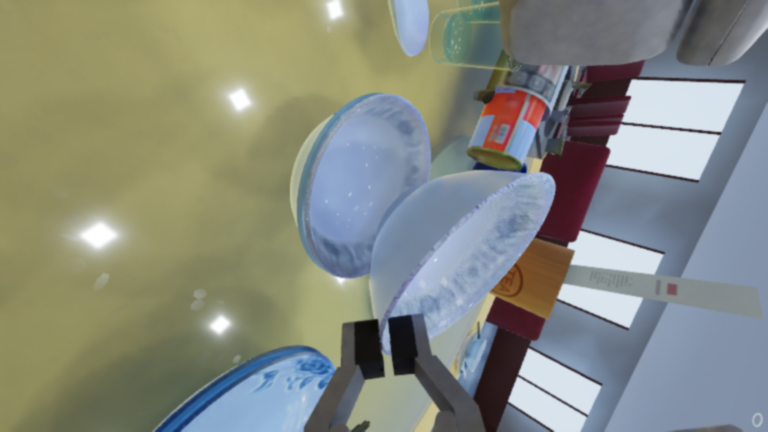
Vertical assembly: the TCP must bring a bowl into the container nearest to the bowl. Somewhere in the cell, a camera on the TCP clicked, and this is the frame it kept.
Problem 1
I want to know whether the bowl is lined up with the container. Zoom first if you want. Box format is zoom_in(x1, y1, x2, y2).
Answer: zoom_in(200, 40, 540, 380)
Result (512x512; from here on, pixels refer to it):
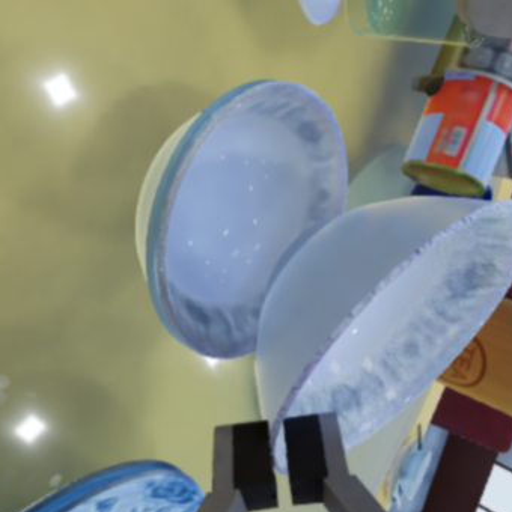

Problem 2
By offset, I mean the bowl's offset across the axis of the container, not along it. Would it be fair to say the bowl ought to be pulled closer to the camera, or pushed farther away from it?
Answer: pulled

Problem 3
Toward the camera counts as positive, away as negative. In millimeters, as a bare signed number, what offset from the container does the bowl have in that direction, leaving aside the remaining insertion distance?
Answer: -3

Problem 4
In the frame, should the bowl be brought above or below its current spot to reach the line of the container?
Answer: Above

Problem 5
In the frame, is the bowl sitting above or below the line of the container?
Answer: Below

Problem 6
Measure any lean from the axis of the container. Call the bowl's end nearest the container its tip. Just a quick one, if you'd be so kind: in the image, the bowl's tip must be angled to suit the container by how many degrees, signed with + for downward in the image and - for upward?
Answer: +19.3°

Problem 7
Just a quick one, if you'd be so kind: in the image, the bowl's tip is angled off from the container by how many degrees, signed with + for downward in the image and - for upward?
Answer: -19.3°

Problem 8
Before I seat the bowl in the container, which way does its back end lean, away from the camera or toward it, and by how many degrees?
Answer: Toward the camera, by 4.9 degrees.

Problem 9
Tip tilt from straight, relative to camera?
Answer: 4.9° away from the camera.
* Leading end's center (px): (318, 268)
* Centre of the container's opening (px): (274, 230)
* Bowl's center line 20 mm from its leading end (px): (353, 301)
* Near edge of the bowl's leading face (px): (281, 254)
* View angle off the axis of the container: 55.3 degrees
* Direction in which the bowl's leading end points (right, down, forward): [-0.58, -0.59, 0.56]
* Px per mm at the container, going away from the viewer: 1.4
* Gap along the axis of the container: 23 mm
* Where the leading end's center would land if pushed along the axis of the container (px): (271, 251)
